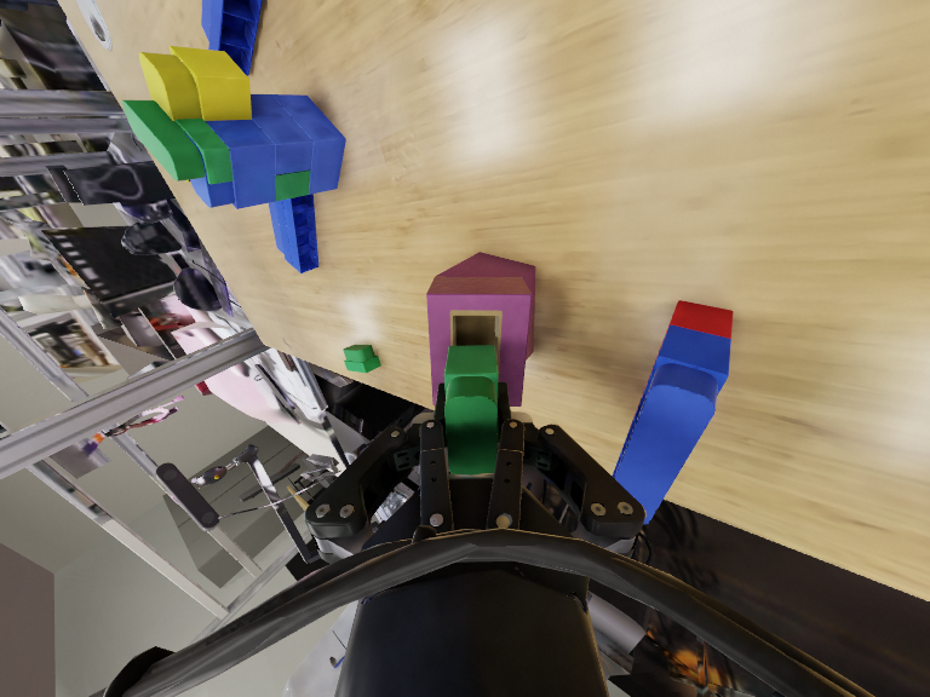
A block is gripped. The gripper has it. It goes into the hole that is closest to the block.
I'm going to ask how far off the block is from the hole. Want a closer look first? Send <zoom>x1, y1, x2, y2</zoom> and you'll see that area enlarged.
<zoom>400, 310, 600, 510</zoom>
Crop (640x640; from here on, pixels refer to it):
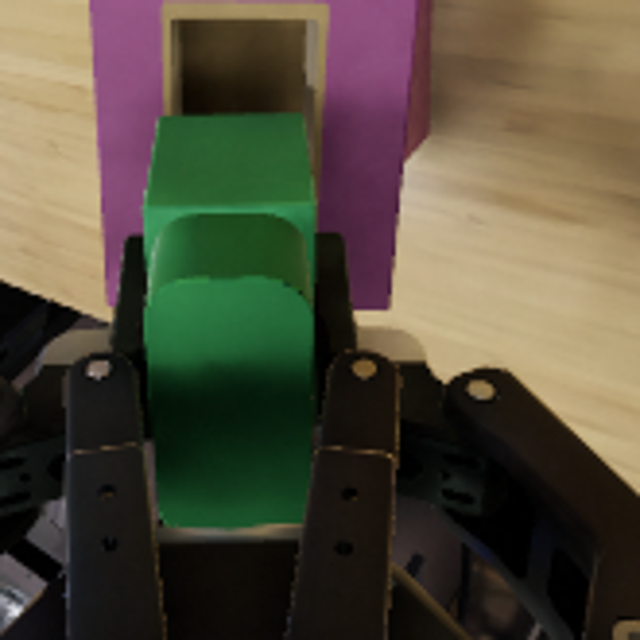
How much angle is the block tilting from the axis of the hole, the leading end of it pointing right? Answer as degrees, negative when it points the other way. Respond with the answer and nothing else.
0
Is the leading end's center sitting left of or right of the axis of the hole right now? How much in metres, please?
0.0021 m left
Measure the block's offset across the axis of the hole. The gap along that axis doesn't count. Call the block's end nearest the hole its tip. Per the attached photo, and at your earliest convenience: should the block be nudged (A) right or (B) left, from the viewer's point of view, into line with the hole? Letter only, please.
A
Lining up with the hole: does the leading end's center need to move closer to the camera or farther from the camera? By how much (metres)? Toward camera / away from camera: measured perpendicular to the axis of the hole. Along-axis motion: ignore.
0.0168 m closer
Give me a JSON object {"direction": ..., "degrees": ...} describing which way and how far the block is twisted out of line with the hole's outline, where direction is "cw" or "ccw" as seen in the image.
{"direction": "ccw", "degrees": 2}
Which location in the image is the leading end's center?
[233, 239]
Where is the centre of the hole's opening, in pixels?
[242, 150]
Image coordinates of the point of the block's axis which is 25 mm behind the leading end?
[232, 306]
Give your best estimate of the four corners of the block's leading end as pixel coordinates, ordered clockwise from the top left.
[157, 115], [304, 113], [301, 349], [171, 350]
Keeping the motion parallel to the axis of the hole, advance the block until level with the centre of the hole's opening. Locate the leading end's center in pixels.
[233, 213]
